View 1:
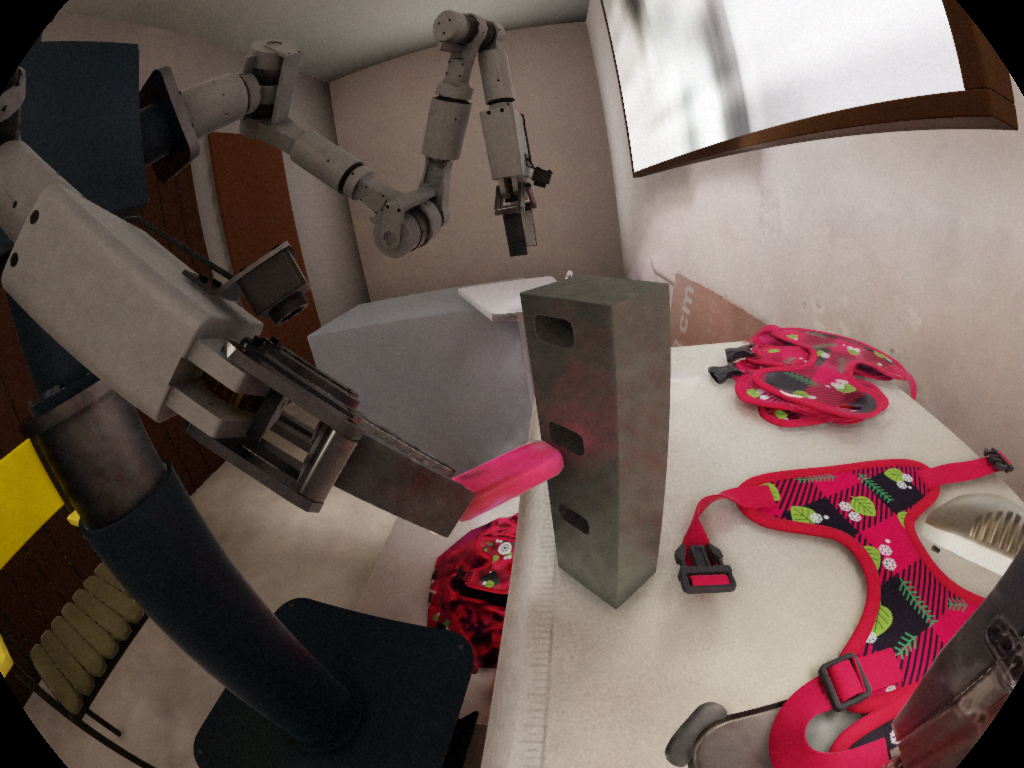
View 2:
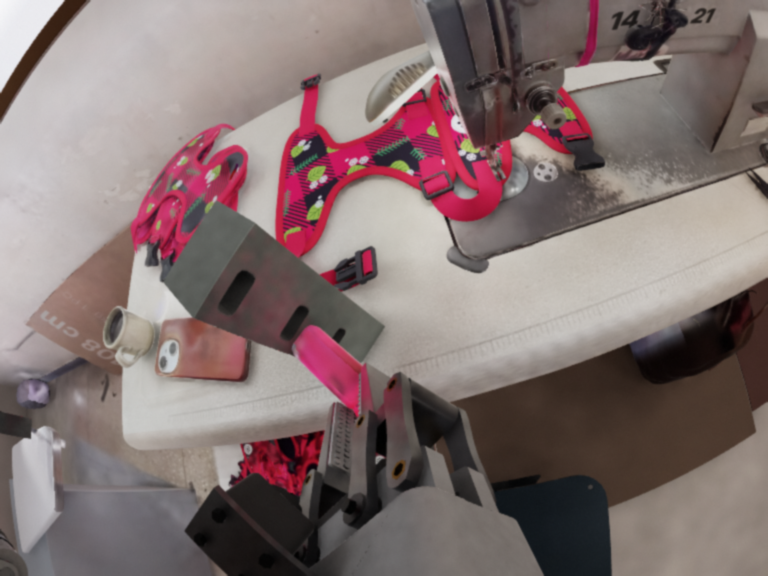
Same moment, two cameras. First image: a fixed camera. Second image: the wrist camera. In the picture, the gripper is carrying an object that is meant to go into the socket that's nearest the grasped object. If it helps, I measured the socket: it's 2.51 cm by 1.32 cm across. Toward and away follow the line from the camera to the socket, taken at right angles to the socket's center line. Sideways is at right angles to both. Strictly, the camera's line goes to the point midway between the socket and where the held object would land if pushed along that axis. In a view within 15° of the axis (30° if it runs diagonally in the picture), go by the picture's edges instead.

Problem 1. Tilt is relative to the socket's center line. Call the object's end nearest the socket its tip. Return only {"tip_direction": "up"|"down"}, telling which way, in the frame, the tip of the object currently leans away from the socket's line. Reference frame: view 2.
{"tip_direction": "up"}

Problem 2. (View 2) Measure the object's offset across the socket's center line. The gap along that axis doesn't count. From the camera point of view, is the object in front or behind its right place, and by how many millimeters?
Behind, 9.0 mm

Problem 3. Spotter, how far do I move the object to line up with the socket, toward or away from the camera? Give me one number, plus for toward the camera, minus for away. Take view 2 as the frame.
+9.0 mm

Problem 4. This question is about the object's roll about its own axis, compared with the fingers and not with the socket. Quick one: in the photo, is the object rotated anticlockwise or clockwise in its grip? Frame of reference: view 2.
It's rotated clockwise in its grip.

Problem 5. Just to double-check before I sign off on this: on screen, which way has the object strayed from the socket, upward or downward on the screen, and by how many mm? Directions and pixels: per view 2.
Downward, 4.1 mm
